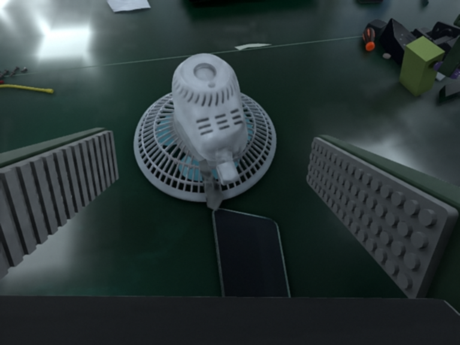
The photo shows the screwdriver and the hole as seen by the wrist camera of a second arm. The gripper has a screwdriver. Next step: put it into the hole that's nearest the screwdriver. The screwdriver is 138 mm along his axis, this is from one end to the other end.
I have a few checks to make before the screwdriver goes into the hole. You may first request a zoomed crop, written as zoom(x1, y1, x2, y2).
zoom(360, 20, 460, 120)
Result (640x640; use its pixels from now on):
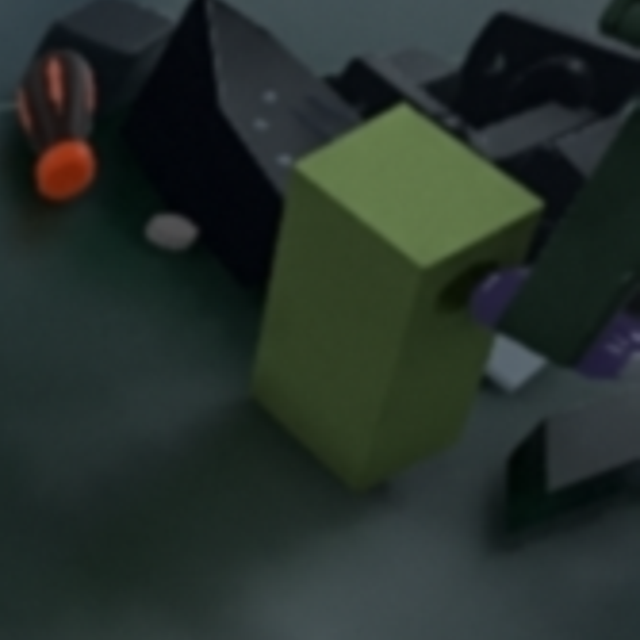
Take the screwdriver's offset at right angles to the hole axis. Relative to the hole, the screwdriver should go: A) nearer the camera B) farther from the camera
A
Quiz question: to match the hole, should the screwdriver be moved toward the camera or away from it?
Toward it
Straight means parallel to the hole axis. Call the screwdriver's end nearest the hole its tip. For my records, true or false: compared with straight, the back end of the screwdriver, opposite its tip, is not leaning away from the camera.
True
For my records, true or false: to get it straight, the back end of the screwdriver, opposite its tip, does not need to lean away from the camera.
False
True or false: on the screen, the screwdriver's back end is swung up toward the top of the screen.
True
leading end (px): [488, 288]
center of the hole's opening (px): [465, 288]
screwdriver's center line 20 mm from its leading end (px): [548, 318]
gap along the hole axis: 0.9 mm
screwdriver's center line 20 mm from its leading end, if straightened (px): [540, 329]
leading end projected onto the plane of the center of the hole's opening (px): [486, 286]
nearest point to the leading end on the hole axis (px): [467, 290]
